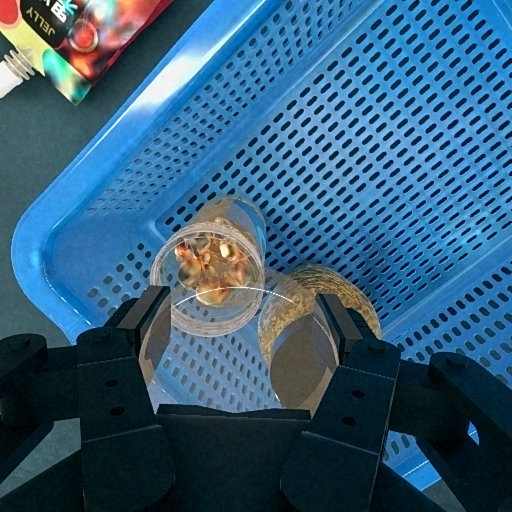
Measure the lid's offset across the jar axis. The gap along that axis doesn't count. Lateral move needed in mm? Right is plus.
-18.7 mm

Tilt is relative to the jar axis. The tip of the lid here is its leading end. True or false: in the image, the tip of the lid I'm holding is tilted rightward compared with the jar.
False

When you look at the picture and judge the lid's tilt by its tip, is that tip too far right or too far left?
The tip is too far left.

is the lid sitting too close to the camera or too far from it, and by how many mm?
too close to the camera, 14.6 mm
